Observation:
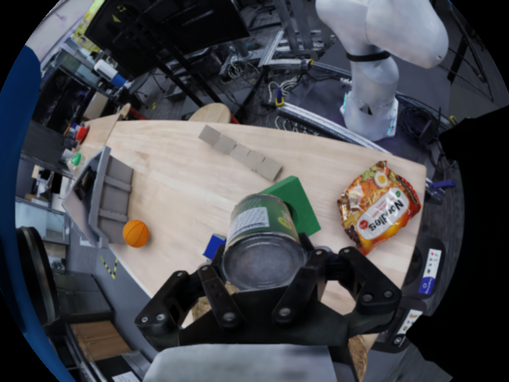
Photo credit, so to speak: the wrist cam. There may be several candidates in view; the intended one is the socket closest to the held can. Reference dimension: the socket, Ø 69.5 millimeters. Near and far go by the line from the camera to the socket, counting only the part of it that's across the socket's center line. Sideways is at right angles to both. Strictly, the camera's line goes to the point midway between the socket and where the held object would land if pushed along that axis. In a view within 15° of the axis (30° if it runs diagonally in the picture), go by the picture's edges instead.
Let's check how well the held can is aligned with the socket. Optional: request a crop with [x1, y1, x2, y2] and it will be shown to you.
[130, 170, 300, 340]
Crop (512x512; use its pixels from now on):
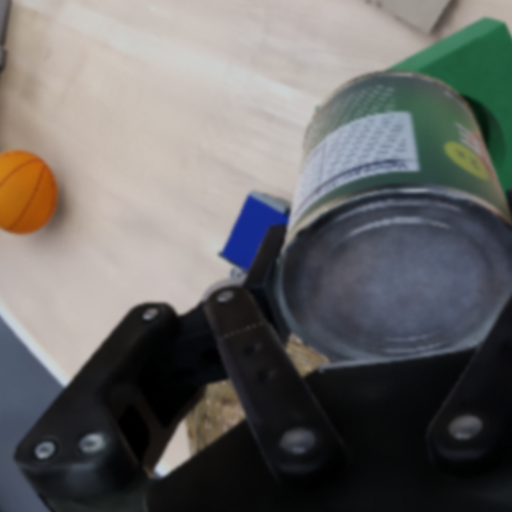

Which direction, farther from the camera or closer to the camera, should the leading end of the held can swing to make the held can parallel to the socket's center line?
Farther

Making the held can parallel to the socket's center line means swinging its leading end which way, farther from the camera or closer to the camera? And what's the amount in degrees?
Farther, 10°

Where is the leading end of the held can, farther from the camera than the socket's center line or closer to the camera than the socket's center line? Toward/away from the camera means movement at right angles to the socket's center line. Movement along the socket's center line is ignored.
Closer

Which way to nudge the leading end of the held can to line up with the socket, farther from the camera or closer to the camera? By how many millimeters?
Farther, 40.9 mm

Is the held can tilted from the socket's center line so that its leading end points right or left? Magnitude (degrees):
Right, 7°

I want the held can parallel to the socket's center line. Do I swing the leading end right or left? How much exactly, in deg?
Left, 7°

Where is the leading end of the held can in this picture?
x=393, y=153

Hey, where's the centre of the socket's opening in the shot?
x=442, y=156

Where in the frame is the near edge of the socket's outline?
x=417, y=98

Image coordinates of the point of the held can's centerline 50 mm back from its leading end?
x=399, y=236

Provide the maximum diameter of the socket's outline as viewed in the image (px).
130 px

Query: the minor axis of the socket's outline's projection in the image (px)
120 px

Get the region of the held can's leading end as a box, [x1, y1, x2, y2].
[304, 70, 481, 224]

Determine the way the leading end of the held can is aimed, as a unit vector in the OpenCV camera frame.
[-0.01, -0.35, 0.94]

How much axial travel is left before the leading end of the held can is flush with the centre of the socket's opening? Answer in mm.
Hard to tell from this far: probably 59 to 91 mm. A closer look would settle it.

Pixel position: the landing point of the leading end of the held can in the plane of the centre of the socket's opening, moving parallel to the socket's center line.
x=378, y=103

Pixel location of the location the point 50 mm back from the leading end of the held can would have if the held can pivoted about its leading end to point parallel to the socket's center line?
x=408, y=205

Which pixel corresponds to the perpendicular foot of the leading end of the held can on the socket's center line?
x=478, y=221
